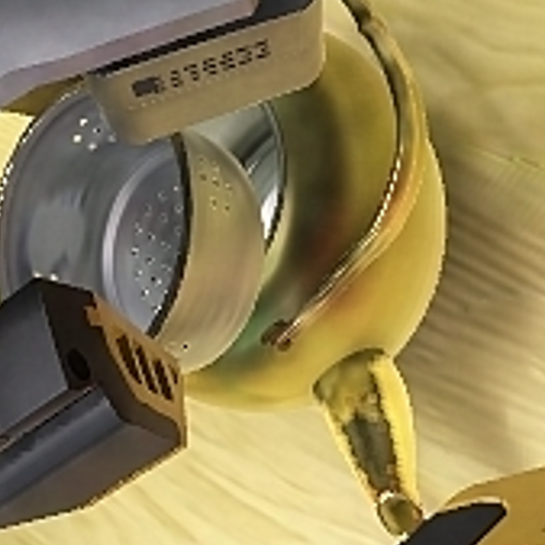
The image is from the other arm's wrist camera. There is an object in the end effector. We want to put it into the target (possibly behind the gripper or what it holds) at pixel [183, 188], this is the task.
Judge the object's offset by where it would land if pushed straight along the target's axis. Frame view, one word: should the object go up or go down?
up
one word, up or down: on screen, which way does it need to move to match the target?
up
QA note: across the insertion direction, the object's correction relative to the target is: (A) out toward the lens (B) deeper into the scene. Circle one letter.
B
